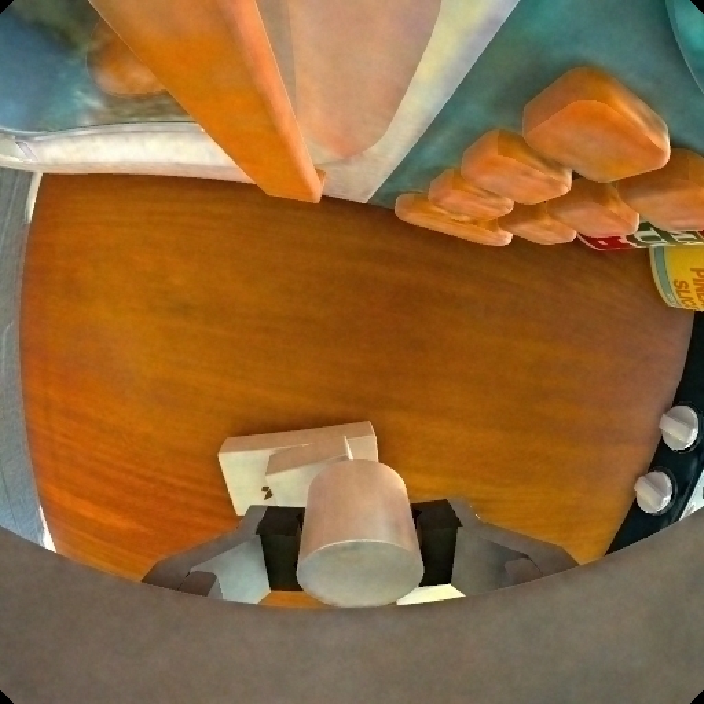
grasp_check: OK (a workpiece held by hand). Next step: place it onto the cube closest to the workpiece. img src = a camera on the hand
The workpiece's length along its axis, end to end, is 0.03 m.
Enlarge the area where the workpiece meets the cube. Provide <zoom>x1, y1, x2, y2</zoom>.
<zoom>160, 270, 500, 610</zoom>
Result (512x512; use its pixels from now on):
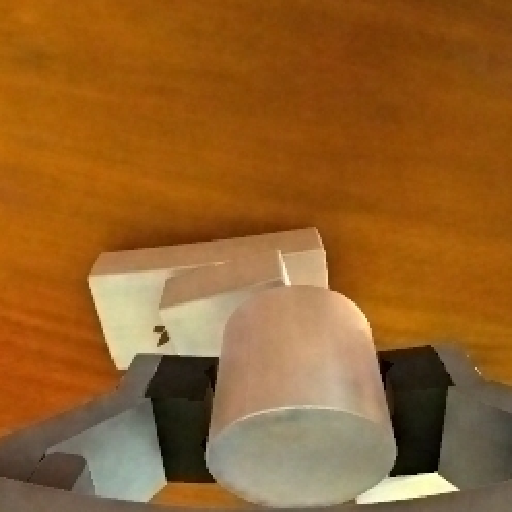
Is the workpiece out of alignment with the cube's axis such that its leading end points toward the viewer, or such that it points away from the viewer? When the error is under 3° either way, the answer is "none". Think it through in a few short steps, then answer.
Leading end at (296,342)
20 mm back along its center line: (300,419)
If it were straight, that would be at (310,411)
The difference has a component of 7.3 px away from the viewer
At about 4.11 px/mm, that's 7.3 / 4.11 = 1.8 mm
Its tail end leans asin(1.8 / 20) = 5° that way, so its leading end points toward the viewer
Answer: toward
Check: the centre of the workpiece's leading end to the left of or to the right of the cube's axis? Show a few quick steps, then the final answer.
Leading end at (296,342), cube at (240,346)
Gap along the axis ≈ 14.4 mm
Pushed straight on, it lands at (289,305)
Its miss has a component of 53.5 px to the right
Scale that way ≈ 4.46 px/mm
Offset = 53.5 / 4.46 = 12.0 mm
Answer: right
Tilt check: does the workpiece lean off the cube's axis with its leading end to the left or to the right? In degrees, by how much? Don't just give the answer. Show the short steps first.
Leading end at (296,342)
20 mm back along its center line: (300,419)
If it were straight, that would be at (310,411)
The difference has a component of 11.1 px to the left
At about 6.12 px/mm, that's 11.1 / 6.12 = 1.8 mm
Its tail end leans asin(1.8 / 20) = 5° that way, so its leading end points to the right
Answer: 5° right
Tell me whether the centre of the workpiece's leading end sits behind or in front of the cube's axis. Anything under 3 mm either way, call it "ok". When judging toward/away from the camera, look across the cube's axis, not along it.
in front
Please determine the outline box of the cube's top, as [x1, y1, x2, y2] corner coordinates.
[155, 276, 318, 404]
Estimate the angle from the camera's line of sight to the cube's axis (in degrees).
37
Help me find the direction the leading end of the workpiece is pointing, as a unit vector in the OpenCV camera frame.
[-0.01, -0.29, 0.96]
